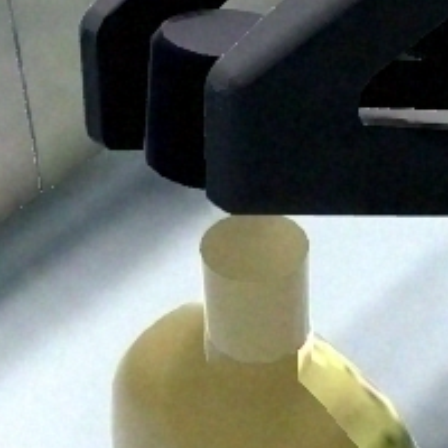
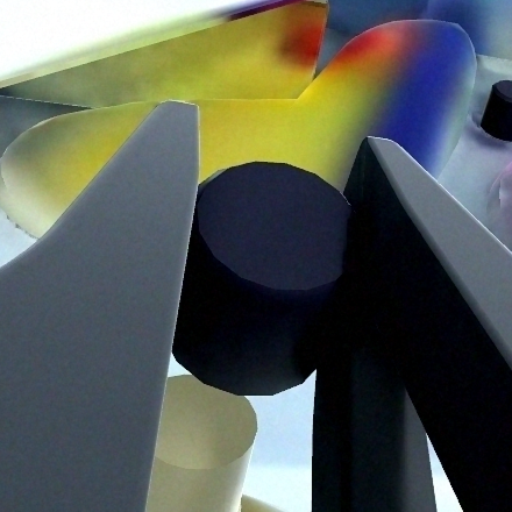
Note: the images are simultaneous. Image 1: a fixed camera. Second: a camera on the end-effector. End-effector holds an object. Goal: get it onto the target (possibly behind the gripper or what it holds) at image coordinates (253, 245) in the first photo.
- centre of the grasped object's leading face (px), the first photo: [218, 161]
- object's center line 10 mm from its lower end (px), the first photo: [226, 70]
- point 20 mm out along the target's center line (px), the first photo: [245, 88]
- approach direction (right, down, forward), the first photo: [0.10, 0.79, 0.61]
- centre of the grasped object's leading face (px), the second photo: [245, 324]
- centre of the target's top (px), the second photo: [195, 419]
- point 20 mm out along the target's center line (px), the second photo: [229, 248]
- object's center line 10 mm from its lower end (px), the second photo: [269, 253]
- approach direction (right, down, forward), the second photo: [-0.22, 0.82, 0.53]
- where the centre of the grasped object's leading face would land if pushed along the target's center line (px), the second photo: [226, 409]
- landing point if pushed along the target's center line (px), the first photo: [223, 241]
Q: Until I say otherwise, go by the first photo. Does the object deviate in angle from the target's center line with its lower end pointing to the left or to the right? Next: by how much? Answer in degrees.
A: left, 8 deg
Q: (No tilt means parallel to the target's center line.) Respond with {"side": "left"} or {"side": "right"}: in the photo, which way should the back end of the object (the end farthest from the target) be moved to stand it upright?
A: {"side": "left"}
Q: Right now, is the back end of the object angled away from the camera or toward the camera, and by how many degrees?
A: Away from the camera, 11 degrees
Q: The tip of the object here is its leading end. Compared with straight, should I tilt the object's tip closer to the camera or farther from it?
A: Farther from the camera.
